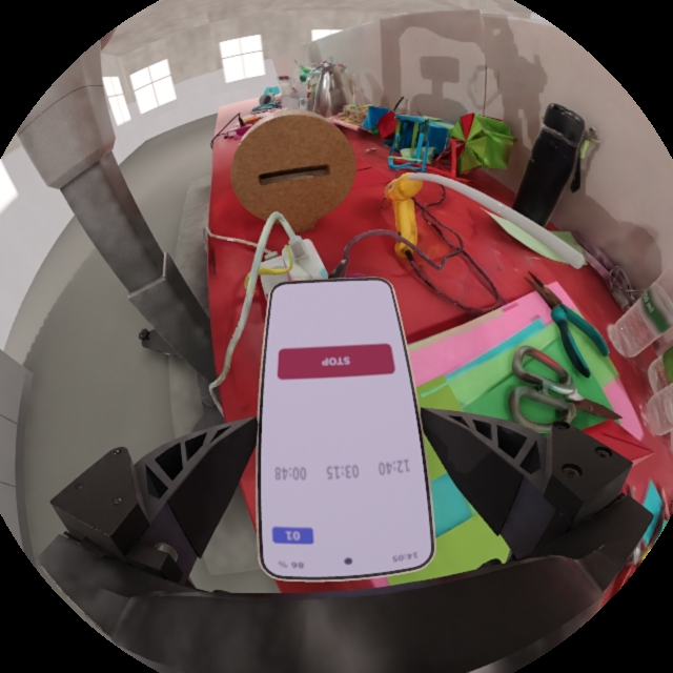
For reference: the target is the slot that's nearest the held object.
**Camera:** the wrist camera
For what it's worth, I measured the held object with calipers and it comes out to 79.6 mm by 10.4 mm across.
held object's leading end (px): (330, 282)
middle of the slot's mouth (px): (294, 174)
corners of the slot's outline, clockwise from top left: (257, 174), (329, 164), (330, 175), (259, 185)
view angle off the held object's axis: 46°
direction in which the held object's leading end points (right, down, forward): [-0.06, -0.85, 0.53]
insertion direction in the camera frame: [-0.19, -0.83, 0.53]

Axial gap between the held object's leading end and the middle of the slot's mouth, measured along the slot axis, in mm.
Unclear at this size: probably 178 to 211 mm. A closer look would settle it.
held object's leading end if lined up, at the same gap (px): (314, 280)
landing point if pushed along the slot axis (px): (303, 176)

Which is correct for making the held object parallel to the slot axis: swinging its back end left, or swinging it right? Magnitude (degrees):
8° right

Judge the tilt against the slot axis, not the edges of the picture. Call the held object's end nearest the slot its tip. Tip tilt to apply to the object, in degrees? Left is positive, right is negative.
+8°

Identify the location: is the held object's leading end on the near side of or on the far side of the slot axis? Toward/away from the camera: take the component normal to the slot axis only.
far side

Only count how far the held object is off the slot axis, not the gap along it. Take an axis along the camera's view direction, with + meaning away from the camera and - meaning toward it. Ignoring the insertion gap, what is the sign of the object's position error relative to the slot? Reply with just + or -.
+
